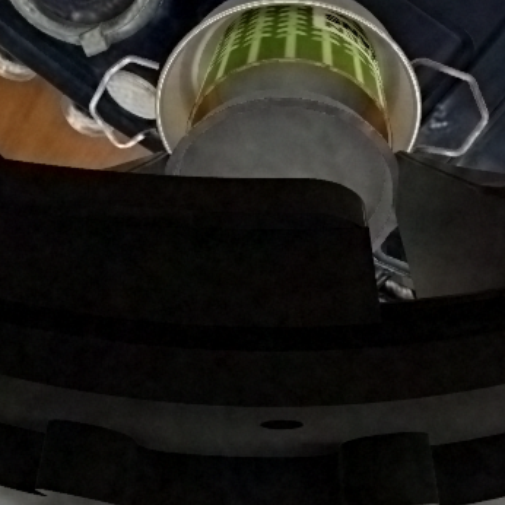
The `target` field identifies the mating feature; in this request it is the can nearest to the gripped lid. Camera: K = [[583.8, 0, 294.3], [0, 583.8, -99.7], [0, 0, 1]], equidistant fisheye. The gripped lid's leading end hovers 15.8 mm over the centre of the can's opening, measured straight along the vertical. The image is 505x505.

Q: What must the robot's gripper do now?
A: Swing the gripped lid's back end 3 degrees left and 4 degrees away from the camera, pivoting on its leading end. Shift the gripped lid 1.2 mm right. Then slide it straight in.
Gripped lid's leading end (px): [282, 180]
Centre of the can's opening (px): [288, 149]
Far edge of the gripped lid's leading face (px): [277, 257]
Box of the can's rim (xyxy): [190, 61, 388, 222]
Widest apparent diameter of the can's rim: 199 px
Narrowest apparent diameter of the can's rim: 160 px
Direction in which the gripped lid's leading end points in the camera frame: [-0.03, -0.11, 0.99]
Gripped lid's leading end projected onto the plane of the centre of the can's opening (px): [284, 149]
